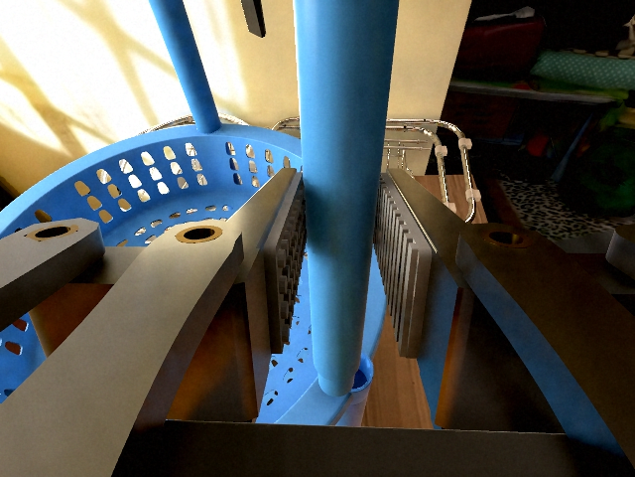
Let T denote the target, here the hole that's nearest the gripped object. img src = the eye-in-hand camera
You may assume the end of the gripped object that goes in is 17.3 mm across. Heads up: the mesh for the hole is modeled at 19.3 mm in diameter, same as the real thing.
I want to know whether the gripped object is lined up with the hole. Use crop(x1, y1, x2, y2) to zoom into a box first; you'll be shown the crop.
crop(240, 290, 400, 450)
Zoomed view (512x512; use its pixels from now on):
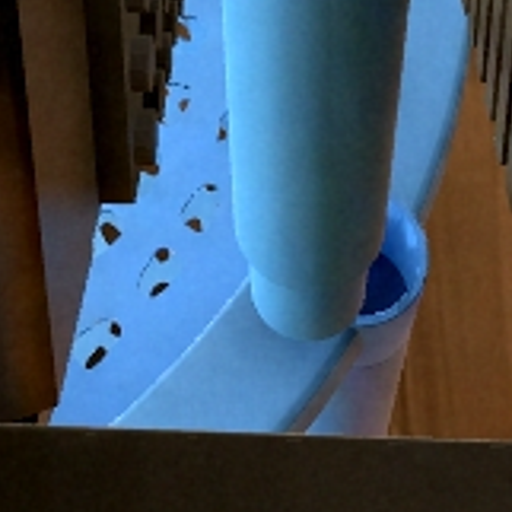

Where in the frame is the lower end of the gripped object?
(307, 287)

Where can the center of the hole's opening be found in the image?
(357, 252)

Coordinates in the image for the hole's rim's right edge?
(418, 254)

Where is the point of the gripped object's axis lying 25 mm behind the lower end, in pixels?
(310, 195)

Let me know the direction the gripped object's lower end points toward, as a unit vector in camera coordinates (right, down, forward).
[0.02, 0.76, 0.64]

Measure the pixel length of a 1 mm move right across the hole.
6.3

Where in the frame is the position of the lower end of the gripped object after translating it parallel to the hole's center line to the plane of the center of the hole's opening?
(308, 302)

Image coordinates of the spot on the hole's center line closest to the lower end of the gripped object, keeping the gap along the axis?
(358, 236)

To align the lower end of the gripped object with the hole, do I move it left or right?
right

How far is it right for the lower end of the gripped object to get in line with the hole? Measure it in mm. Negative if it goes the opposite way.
7.6

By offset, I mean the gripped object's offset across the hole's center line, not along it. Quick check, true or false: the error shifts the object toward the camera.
True

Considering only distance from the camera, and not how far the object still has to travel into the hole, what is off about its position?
It is too close to the camera

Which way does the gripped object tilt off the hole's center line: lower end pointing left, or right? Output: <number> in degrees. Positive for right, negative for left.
-1

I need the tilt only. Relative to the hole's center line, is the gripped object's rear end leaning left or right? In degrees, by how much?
1° right

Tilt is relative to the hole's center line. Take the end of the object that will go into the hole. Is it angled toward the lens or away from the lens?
Toward the lens

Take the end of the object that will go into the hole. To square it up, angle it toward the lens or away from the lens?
Away from the lens
